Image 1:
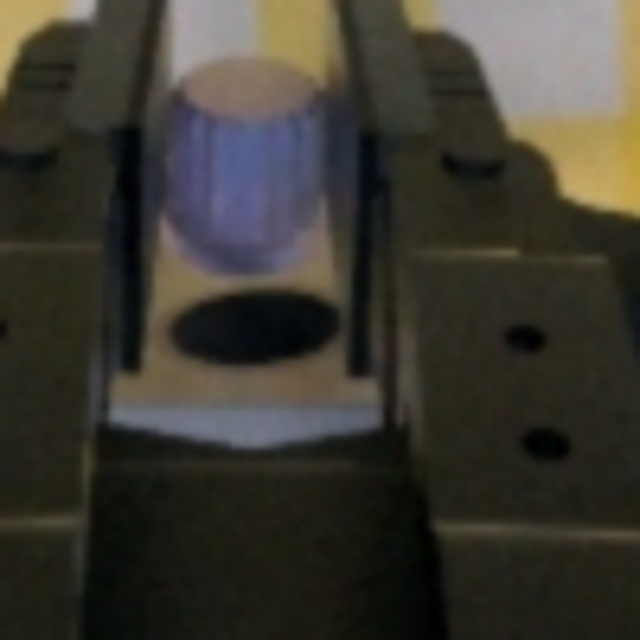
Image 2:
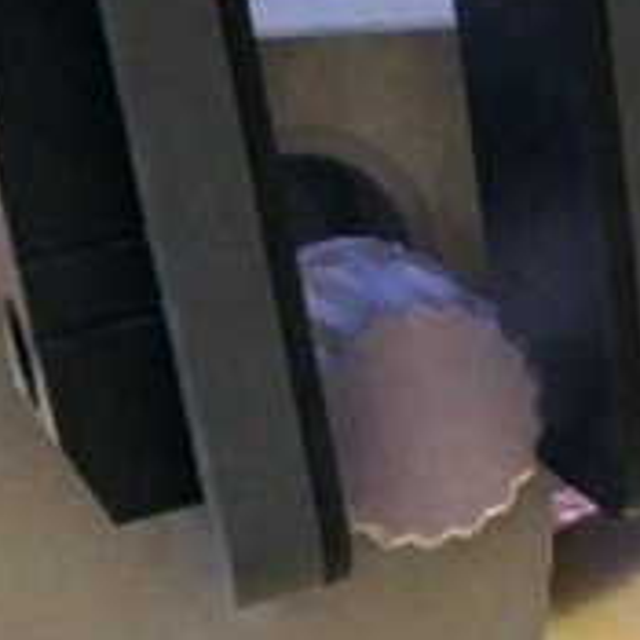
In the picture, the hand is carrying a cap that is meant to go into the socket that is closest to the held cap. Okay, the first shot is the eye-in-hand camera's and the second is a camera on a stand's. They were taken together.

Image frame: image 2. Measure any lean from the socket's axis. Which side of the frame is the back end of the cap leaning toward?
Left

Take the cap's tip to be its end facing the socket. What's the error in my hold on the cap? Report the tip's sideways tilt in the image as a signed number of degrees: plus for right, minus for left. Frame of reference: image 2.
6°

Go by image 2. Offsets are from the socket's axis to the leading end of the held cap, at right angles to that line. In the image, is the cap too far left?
No

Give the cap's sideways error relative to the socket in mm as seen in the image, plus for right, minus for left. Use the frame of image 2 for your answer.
+0.9 mm

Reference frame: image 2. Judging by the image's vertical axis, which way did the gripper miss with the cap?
Down

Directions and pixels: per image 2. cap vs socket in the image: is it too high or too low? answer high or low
low

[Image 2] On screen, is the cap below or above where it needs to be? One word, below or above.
below

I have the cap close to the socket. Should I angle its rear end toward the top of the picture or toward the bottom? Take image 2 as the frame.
Bottom

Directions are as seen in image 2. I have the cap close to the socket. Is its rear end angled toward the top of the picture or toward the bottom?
Top
